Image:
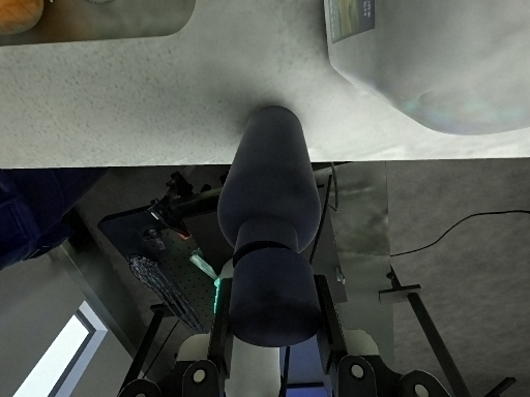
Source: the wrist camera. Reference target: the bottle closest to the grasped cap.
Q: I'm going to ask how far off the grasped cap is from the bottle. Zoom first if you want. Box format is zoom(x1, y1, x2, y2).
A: zoom(200, 170, 360, 330)
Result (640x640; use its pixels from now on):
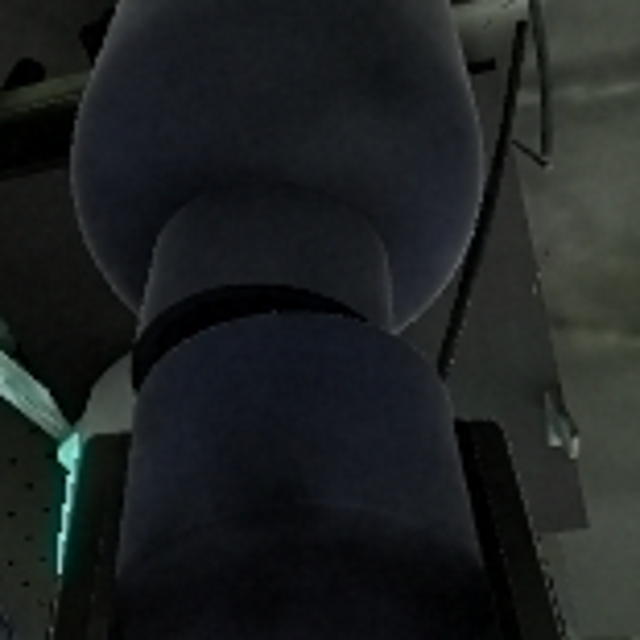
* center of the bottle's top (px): [263, 381]
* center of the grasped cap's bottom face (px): [291, 420]
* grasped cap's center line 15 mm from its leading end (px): [295, 521]
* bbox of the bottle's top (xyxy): [129, 284, 397, 465]
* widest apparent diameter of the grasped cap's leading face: 317 px
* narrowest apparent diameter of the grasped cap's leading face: 207 px
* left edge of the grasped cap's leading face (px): [133, 418]
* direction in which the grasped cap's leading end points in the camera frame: [-0.01, -0.56, 0.83]
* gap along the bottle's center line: 0.38 cm
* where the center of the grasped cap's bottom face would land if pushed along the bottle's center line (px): [292, 397]
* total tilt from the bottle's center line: 3°
